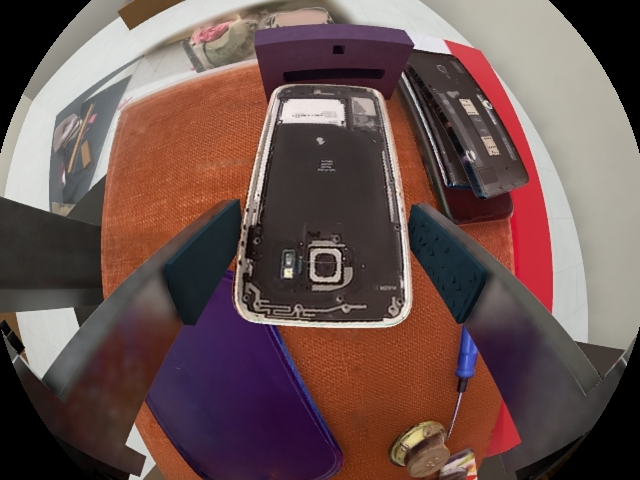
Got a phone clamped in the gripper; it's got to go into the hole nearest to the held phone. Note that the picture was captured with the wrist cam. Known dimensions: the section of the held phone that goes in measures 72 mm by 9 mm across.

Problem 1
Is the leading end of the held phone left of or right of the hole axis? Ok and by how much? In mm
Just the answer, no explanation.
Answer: 8 mm left
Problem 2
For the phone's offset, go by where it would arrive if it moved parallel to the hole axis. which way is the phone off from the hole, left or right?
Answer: left
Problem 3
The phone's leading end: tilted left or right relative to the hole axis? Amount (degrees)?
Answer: 7° right
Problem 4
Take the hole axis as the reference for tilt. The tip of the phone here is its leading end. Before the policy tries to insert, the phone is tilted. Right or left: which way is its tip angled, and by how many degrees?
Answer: Right, 7 degrees
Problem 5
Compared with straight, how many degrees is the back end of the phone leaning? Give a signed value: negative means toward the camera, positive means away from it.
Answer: -14°
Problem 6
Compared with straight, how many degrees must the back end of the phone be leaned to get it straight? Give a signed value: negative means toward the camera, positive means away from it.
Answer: +14°
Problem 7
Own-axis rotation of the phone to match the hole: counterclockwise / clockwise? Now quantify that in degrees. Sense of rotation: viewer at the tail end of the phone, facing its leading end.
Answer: 1° clockwise
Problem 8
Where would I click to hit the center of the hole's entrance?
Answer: (335,73)
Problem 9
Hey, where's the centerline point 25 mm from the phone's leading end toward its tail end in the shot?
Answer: (327,110)
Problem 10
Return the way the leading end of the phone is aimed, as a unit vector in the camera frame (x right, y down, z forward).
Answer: [0.03, -0.95, 0.32]
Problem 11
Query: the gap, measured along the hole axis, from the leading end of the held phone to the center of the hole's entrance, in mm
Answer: 16
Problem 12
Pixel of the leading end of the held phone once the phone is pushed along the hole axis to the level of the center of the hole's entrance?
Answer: (324,74)
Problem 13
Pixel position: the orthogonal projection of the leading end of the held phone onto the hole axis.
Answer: (339,88)
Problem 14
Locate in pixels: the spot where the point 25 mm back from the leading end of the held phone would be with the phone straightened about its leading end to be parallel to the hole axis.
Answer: (334,116)
